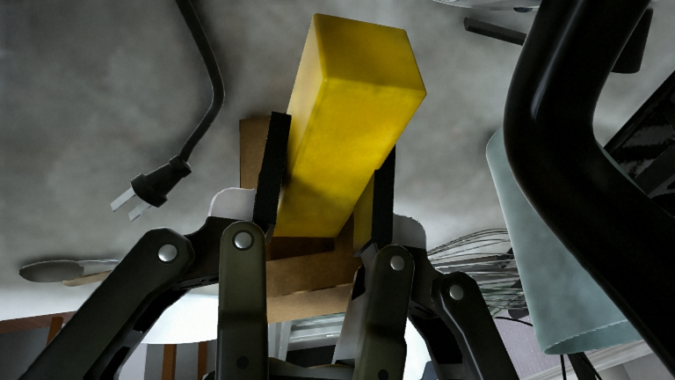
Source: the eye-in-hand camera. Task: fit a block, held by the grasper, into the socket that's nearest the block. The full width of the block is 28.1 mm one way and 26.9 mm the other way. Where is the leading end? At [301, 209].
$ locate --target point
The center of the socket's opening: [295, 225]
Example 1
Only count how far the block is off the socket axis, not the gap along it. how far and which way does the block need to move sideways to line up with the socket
4 mm left
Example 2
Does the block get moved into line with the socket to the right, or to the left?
left
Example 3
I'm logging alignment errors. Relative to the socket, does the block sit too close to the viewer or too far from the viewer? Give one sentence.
It sits too far from the viewer.
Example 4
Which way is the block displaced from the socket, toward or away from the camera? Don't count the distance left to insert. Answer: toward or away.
away
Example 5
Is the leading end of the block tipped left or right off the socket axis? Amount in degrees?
Left, 20 degrees
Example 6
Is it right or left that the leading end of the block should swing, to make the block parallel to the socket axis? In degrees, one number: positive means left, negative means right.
-20
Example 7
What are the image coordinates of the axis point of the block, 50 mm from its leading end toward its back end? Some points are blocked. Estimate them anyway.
[334, 132]
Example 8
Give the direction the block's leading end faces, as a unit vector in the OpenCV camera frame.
[-0.29, 0.54, 0.79]
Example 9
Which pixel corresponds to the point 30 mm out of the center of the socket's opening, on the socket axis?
[283, 188]
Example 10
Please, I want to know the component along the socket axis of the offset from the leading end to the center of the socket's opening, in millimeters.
9 mm
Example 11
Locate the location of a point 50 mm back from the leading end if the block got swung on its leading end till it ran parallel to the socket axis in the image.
[279, 131]
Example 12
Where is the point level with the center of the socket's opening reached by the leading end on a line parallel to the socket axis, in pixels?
[304, 219]
